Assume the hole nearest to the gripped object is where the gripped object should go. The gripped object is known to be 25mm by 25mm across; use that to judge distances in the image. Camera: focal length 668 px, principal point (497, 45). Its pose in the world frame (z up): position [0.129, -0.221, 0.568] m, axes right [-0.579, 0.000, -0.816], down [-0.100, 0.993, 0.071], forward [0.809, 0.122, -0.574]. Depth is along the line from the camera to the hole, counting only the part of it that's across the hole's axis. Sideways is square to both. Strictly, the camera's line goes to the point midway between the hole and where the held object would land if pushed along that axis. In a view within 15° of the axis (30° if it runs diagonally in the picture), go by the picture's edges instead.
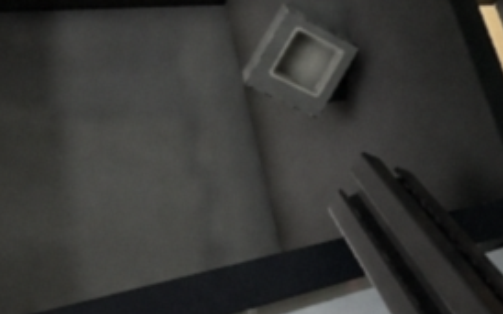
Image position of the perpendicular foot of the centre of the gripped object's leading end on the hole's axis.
(360, 162)

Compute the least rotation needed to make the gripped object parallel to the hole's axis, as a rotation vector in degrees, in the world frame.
[2, 7, 4]

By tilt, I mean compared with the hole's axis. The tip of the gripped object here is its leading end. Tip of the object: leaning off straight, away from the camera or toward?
Toward

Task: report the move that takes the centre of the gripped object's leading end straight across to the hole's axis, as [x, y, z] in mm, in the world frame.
[-0.2, -12.0, 4.1]

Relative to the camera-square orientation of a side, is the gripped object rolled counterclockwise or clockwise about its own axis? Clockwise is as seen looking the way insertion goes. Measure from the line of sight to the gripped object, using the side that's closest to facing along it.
Counterclockwise

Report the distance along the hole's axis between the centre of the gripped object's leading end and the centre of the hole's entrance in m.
Unclear from nearly end-on: roughly 0.1520 to 0.1940 m. A look from the side would help.

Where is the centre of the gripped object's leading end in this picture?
(371, 191)

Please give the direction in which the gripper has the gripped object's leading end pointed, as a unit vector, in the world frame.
[0.98, -0.16, -0.10]

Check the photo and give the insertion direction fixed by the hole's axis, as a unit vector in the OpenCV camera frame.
[-0.38, -0.20, 0.90]

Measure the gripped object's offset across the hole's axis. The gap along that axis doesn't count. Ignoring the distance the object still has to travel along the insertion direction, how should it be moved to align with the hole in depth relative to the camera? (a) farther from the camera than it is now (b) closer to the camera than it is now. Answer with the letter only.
b

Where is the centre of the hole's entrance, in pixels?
(307, 62)

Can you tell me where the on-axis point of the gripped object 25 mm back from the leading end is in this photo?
(395, 223)

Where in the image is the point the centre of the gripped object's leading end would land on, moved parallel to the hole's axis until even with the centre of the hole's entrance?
(314, 81)

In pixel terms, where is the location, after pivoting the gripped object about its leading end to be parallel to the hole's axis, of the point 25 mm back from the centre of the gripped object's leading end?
(386, 220)

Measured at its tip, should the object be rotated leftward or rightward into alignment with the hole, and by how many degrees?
Rightward, 5°
